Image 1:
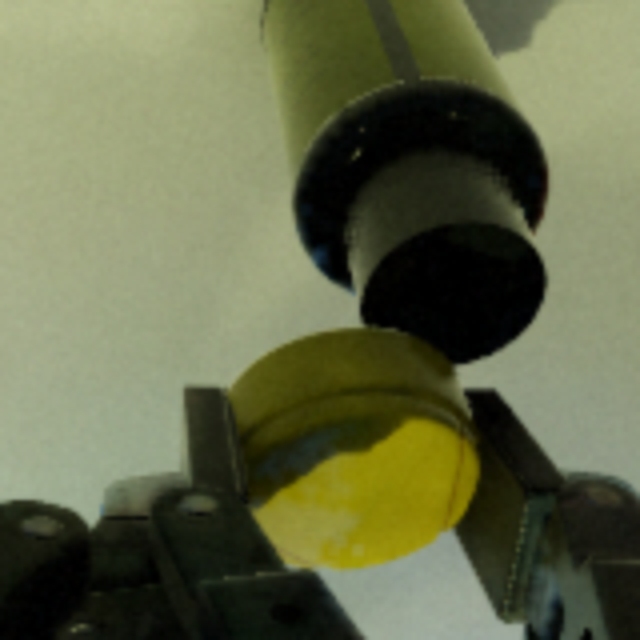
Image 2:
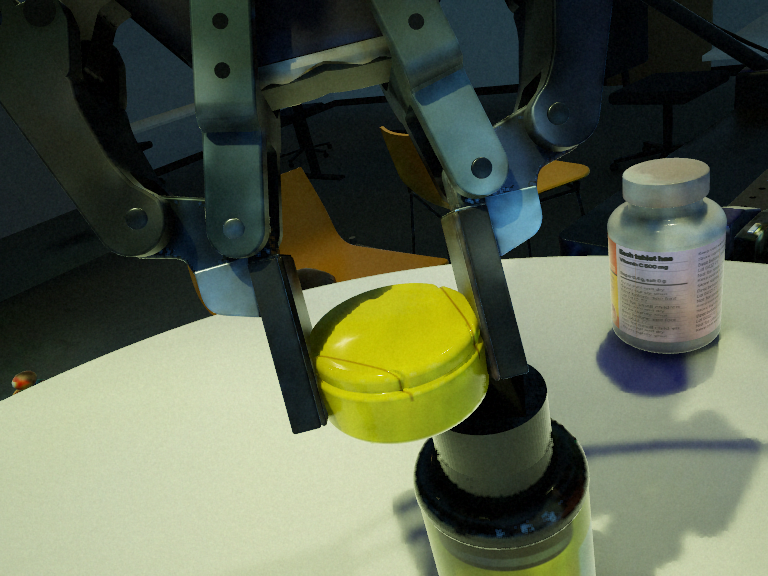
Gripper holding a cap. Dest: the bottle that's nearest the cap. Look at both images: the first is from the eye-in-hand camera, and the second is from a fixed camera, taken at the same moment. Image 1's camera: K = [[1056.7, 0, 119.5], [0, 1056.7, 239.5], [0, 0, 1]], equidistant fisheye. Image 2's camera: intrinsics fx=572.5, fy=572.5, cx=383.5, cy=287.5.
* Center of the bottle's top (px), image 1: [454, 298]
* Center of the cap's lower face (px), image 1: [340, 417]
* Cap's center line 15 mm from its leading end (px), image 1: [353, 490]
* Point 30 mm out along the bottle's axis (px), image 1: [494, 432]
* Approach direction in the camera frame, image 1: [0.03, -0.62, 0.79]
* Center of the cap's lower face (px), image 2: [404, 384]
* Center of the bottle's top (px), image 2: [483, 391]
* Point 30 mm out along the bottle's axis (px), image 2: [466, 295]
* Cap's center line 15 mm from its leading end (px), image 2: [392, 331]
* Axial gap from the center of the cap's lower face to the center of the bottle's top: 17.2 mm
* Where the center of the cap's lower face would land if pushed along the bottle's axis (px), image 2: [418, 438]
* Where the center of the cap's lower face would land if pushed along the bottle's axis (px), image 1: [328, 343]
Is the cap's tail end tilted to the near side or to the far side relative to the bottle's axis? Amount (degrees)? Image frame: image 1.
Far side, 0.6°
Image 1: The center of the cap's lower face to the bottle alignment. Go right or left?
Right
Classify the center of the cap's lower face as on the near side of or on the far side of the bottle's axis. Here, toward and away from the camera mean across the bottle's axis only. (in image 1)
Far side
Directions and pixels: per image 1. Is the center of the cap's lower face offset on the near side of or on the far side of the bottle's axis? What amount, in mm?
Far side, 3.0 mm
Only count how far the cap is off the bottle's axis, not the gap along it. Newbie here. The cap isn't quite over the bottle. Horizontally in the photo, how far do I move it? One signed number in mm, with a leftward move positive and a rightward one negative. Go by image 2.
-19.0 mm
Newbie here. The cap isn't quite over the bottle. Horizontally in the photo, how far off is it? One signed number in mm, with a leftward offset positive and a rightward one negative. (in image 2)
+19.0 mm
